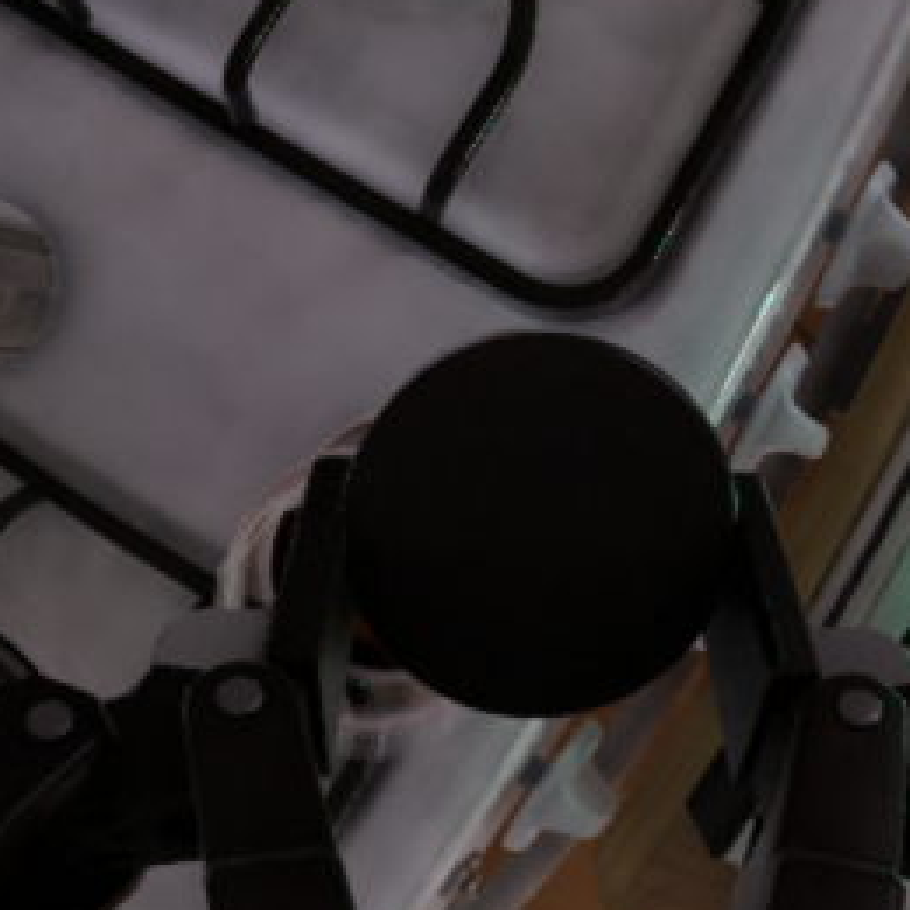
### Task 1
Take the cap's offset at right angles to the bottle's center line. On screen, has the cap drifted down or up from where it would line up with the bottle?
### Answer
Up

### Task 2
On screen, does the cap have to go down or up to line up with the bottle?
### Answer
Down

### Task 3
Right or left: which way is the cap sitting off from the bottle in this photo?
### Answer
right

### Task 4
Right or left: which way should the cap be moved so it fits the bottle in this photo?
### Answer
left

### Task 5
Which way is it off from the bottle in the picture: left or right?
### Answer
Right
